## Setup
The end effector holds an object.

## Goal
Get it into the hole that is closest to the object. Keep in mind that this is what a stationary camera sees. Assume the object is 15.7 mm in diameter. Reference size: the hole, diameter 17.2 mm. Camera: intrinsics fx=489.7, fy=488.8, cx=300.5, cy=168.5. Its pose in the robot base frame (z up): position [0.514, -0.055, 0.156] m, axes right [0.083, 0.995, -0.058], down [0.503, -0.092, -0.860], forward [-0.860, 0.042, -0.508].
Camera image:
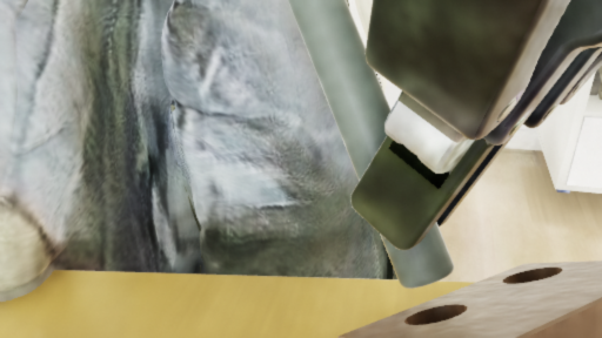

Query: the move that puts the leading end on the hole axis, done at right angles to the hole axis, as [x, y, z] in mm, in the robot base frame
[1.2, -1.3, 0.7]
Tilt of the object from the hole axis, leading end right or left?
Right
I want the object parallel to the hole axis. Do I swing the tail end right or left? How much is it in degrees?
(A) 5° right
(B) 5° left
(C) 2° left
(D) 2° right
A
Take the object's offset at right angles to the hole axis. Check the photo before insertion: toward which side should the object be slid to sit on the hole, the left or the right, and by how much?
The left, 1.0 mm
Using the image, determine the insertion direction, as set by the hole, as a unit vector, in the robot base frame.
[0.60, 0.17, -0.78]
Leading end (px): (428, 279)
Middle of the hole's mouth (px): (435, 314)
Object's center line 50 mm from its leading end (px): (362, 115)
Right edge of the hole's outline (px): (467, 306)
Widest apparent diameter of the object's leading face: 56 px
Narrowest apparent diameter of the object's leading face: 11 px
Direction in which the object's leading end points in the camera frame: [0.36, 0.93, -0.10]
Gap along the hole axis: 0.0092 m
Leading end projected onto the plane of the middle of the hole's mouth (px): (438, 312)
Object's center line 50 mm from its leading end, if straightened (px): (377, 111)
